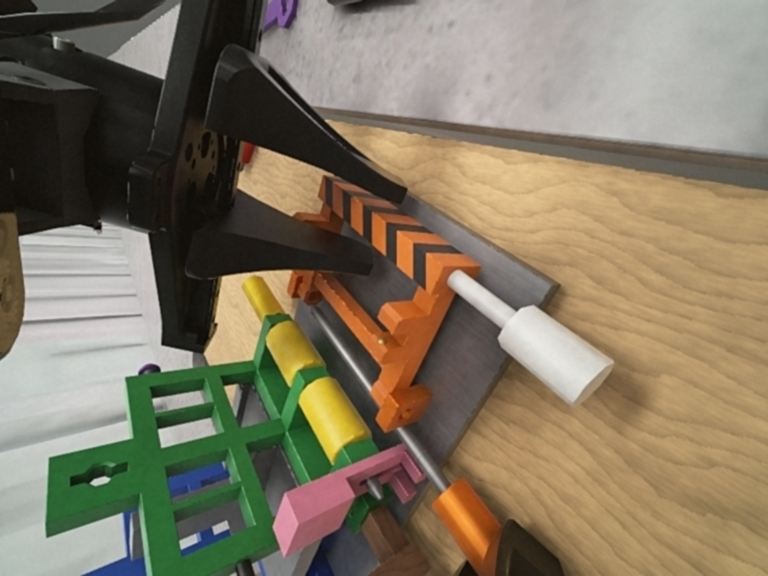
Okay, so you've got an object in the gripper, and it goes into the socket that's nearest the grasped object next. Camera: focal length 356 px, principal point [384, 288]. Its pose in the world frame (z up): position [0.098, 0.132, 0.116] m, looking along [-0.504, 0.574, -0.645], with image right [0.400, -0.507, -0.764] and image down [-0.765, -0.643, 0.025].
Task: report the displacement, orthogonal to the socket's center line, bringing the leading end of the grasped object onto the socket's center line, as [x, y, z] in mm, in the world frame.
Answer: [2.7, 0.4, -3.5]
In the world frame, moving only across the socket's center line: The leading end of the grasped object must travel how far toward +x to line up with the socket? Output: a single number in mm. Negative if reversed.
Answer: 3
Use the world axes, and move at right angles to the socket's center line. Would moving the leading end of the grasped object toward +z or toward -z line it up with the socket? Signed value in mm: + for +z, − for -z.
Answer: -3
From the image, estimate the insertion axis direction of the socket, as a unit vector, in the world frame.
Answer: [-0.13, 0.99, 0.00]
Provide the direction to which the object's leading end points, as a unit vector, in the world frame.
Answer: [-0.04, 1.00, 0.07]
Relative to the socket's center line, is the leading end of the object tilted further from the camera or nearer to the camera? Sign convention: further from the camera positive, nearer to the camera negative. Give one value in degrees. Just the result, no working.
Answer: -6.1
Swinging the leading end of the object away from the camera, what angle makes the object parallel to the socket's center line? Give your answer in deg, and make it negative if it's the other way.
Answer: 6.1
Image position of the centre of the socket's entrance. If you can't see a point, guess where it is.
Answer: [314, 296]
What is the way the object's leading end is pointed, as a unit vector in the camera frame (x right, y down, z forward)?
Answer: [-0.57, -0.61, 0.55]
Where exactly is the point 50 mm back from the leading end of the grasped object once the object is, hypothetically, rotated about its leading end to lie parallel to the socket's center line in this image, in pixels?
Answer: [355, 365]
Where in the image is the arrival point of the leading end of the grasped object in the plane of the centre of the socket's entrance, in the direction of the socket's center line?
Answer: [308, 300]
